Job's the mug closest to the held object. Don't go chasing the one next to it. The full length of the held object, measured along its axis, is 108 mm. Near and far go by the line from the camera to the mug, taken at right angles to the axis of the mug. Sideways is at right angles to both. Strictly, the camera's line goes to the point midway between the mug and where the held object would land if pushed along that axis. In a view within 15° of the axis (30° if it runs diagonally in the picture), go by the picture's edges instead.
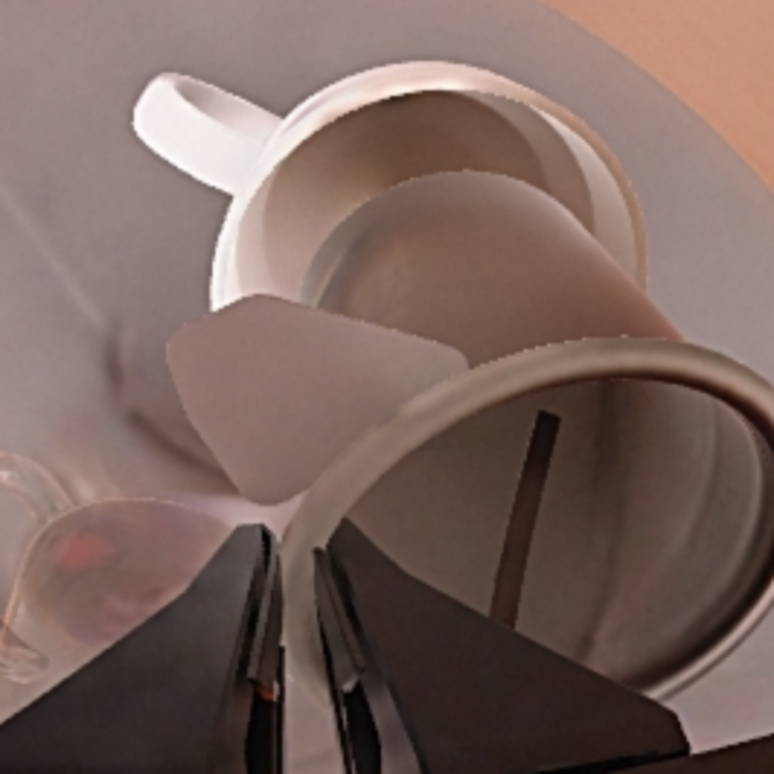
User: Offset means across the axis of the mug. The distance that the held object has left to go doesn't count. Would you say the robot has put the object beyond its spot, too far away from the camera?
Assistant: Yes
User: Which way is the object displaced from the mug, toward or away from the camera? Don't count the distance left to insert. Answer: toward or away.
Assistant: away
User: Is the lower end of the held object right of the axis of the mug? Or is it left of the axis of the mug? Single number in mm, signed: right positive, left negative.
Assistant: +1.0
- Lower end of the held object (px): (453, 321)
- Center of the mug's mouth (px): (439, 300)
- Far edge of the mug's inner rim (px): (502, 456)
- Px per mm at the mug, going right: 4.5
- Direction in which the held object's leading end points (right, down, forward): [-0.08, -0.39, 0.92]
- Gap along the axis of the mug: 3.6 mm
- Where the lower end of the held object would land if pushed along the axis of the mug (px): (449, 314)
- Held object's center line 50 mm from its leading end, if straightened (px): (507, 452)
